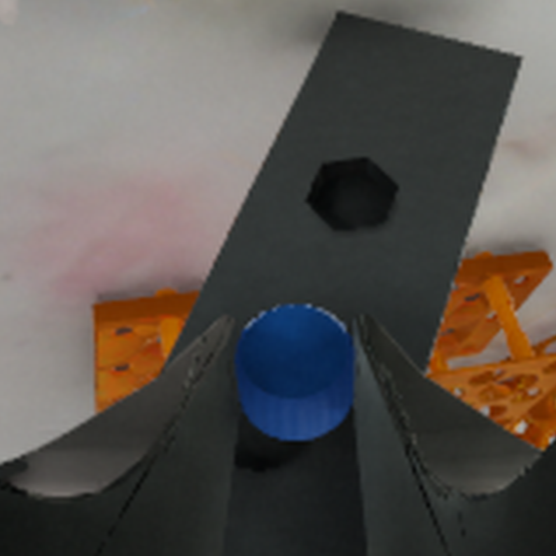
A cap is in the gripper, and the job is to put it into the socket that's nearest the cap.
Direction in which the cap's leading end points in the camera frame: [0.03, 0.67, 0.74]

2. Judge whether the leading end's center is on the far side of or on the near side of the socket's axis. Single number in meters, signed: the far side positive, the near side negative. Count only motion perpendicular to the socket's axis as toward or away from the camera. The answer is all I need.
-0.0043

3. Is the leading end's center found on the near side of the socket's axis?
Yes
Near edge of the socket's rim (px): (270, 469)
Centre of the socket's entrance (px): (261, 413)
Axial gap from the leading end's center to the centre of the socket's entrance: 0.0243 m
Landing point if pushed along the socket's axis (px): (301, 426)
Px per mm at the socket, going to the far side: 4.6
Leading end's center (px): (297, 385)

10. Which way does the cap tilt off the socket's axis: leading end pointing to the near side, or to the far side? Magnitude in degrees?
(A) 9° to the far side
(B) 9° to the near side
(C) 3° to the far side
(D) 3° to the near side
B

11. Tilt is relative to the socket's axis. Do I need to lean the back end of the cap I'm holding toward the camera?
Yes.

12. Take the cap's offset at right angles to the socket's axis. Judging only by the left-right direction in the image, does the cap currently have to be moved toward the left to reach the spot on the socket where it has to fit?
Yes

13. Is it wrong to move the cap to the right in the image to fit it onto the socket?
Yes
